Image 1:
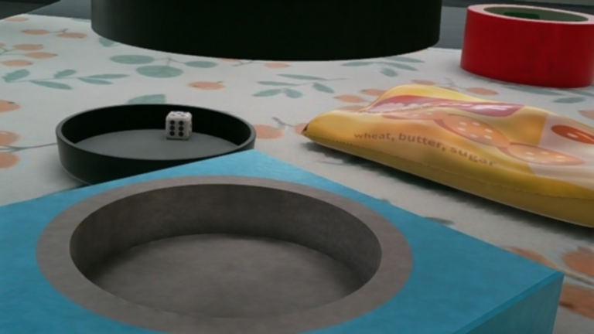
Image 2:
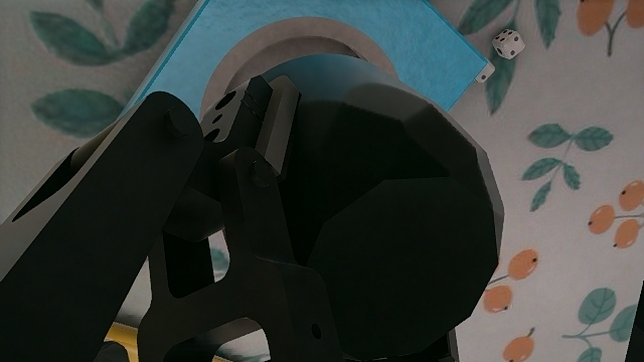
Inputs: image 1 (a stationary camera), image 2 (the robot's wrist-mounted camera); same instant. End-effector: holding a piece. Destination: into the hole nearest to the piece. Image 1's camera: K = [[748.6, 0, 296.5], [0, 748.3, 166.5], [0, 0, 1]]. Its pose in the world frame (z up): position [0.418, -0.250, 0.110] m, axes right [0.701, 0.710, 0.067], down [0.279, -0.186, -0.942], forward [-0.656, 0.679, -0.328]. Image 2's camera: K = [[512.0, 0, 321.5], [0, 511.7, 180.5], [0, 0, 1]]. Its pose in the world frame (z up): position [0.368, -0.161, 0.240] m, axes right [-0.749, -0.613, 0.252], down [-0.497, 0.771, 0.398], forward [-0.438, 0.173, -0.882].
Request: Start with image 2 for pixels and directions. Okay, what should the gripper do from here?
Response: Shift the piece 7.3 mm to the right and 3.0 mm toward the bottom of the picture. Then guide it straight in.
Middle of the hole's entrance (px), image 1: x=228, y=238
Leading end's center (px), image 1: x=267, y=26
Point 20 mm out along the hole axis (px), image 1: x=232, y=163
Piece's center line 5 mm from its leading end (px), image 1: x=267, y=3
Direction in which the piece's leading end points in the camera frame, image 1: [-0.04, 0.94, 0.33]
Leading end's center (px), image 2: x=322, y=167
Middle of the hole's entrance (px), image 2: x=306, y=125
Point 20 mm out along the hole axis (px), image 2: x=317, y=140
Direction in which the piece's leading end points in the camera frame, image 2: [-0.28, -0.39, 0.88]
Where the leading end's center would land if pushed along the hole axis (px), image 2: x=290, y=120
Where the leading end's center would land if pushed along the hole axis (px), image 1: x=255, y=246

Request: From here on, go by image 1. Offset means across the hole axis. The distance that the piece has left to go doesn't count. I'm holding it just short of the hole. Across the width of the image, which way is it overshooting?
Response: To the right.

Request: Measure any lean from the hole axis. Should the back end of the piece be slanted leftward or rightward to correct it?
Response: It should be slanted rightward.

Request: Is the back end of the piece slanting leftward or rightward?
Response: It slants leftward.
